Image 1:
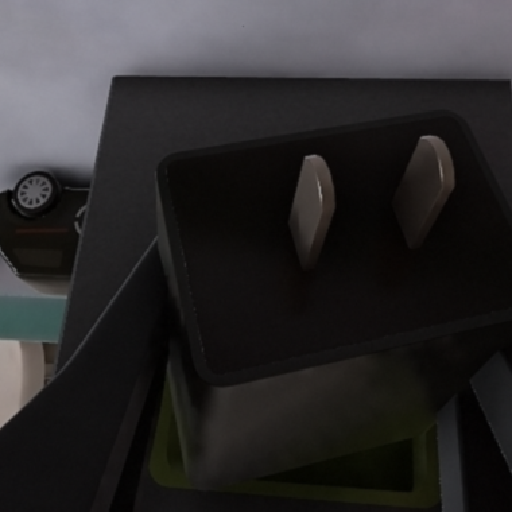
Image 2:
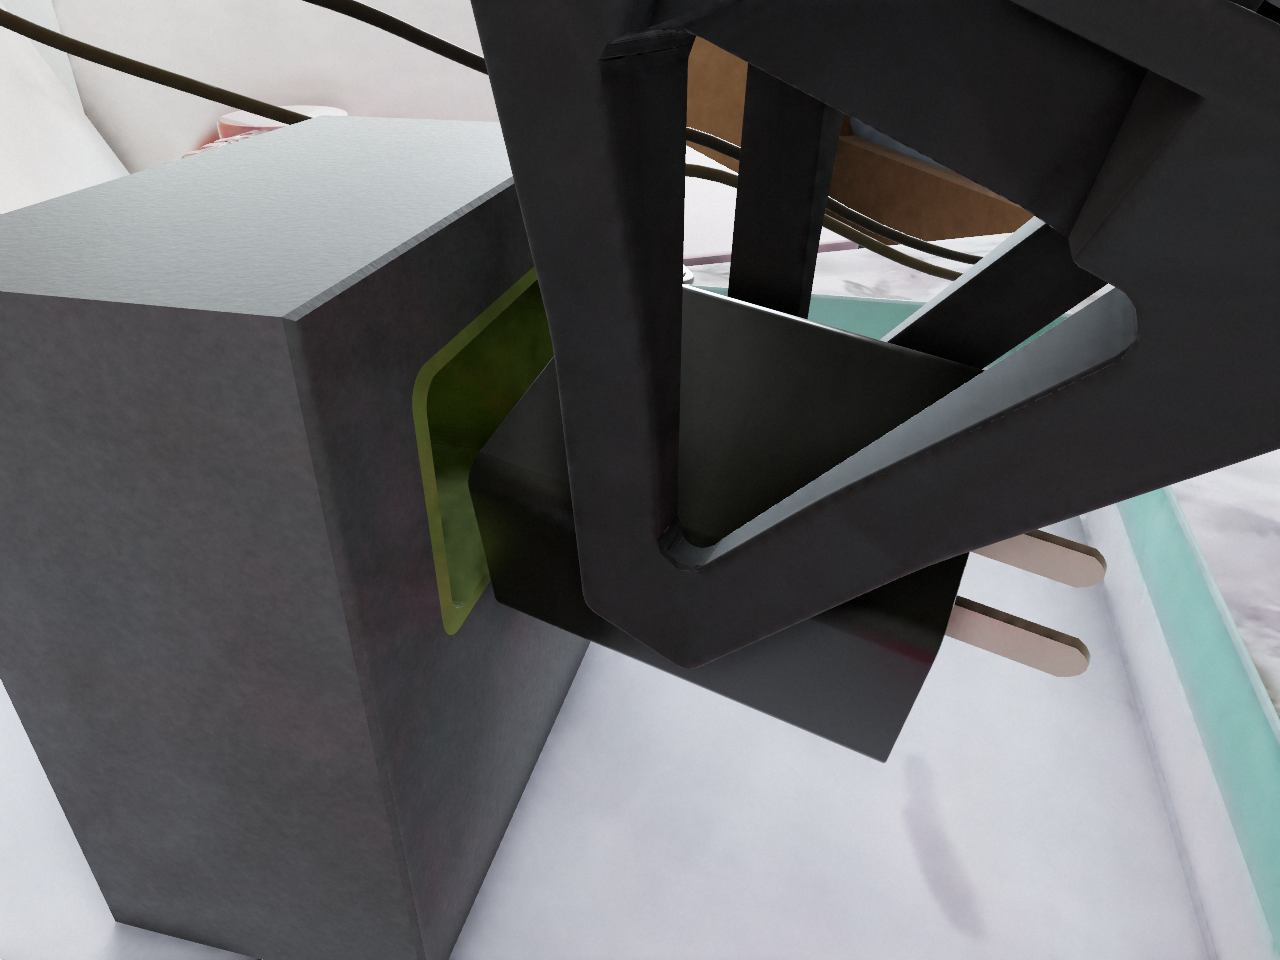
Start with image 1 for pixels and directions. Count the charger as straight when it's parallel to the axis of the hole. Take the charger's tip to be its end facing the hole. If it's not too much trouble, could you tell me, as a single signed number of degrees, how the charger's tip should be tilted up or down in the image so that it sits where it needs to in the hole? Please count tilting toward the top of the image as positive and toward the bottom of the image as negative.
+7°
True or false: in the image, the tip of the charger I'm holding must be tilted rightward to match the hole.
True
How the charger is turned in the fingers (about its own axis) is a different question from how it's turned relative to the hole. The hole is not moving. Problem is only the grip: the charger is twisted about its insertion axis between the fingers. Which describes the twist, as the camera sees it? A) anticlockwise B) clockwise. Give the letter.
A
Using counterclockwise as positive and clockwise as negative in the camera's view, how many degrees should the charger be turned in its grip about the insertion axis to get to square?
-19°
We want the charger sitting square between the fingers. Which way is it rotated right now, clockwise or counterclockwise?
Right now it's rotated counterclockwise, by 19°.
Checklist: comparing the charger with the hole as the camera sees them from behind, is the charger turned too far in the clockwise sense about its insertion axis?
No
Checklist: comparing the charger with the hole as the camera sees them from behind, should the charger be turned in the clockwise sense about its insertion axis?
Yes
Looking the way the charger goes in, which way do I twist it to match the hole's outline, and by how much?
Clockwise, 19°
